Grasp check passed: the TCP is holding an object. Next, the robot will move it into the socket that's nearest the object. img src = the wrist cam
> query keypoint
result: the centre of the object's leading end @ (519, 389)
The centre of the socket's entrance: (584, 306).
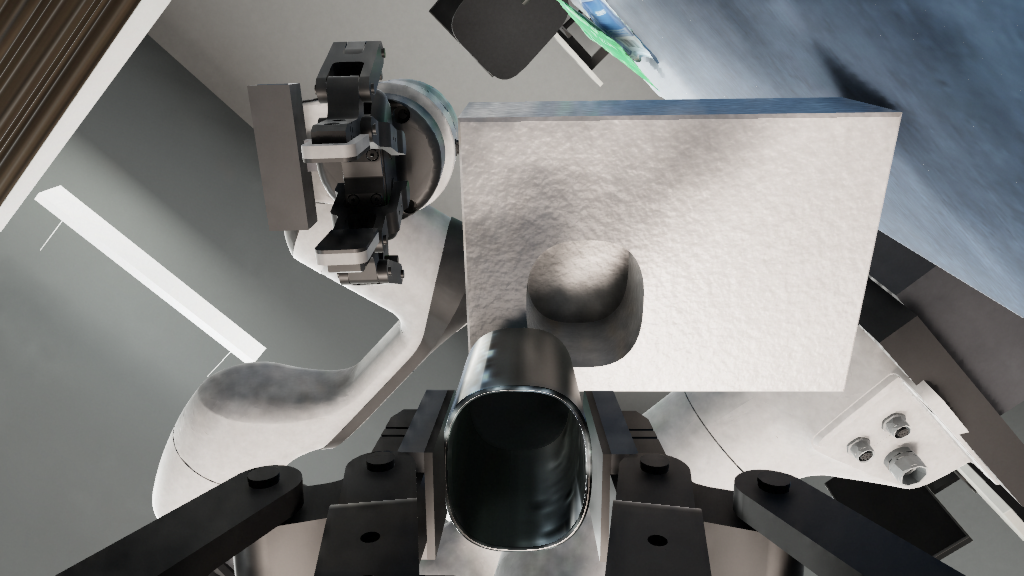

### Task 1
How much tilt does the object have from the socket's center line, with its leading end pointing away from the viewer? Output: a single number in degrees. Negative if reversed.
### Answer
+11
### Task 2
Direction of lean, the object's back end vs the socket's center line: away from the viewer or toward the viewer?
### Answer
Toward
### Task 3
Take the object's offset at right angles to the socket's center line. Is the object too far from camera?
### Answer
Yes
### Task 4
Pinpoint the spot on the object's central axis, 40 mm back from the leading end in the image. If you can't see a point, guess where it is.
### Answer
(517, 451)
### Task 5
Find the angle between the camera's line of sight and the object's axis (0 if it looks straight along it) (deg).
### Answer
20°
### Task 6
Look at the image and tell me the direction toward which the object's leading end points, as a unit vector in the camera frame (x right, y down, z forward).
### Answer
[0.02, -0.19, 0.98]
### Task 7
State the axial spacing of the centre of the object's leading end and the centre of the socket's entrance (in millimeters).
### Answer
6.0 mm
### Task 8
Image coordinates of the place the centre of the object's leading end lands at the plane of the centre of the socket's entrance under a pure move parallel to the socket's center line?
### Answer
(519, 379)
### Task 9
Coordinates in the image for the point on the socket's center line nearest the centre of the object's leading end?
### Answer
(586, 315)
